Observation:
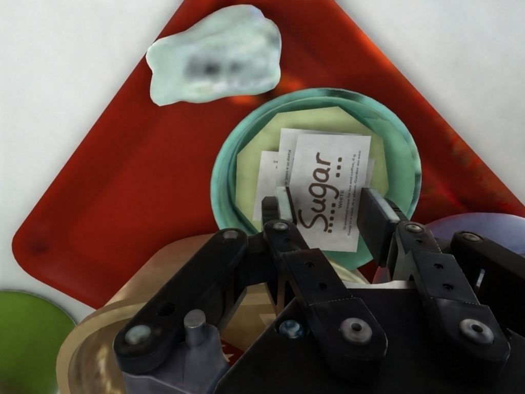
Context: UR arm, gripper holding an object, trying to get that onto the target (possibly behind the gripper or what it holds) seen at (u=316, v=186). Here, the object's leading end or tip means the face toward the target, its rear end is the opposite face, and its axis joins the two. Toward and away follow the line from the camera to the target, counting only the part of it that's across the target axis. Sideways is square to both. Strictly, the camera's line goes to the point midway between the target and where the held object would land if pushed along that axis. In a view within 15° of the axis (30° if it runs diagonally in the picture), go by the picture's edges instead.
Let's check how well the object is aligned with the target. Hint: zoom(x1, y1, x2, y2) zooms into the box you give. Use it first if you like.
zoom(230, 100, 410, 280)
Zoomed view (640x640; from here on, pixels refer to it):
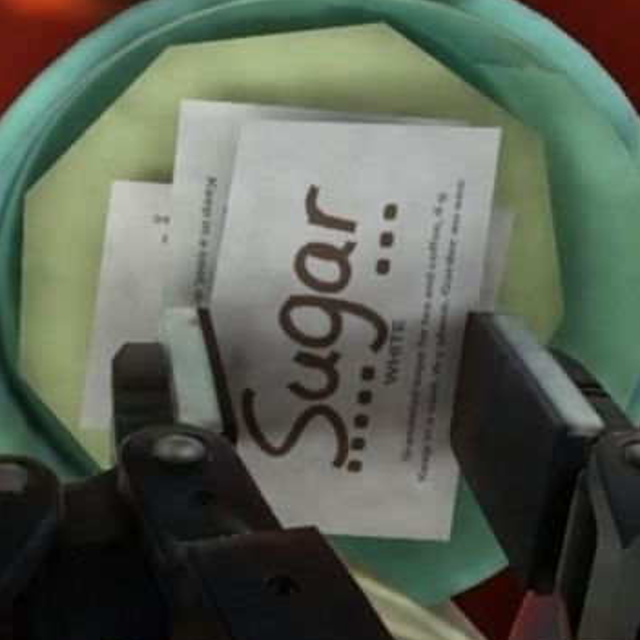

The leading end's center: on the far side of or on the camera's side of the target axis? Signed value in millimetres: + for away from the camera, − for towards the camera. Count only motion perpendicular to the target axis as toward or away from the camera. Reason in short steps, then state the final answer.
Leading end at [337, 347], target at [307, 308]
Gap along the axis ≈ 11.4 mm
Pushed straight on, it lands at [323, 312]
Its miss has a component of 9.7 px away from the camera
Scale that way ≈ 5.98 px/mm
Offset = 9.7 / 5.98 = 1.6 mm
So: +1.6

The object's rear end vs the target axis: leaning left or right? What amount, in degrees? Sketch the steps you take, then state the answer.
Leading end at [337, 347]
10 mm back along its center line: [351, 382]
If it were straight, that would be at [351, 381]
The difference has a component of 0.5 px left
At about 7.64 px/mm, that's 0.5 / 7.64 = 0.1 mm
Its rear end leans asin(0.1 / 10) = 1° that way, so its leading end points right
So: 1 deg left
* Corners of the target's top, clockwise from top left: [213, 152], [438, 160], [389, 446], [189, 440]
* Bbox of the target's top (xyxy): [189, 152, 438, 446]
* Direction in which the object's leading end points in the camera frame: [-0.02, -0.46, 0.89]
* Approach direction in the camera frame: [-0.02, -0.45, 0.89]
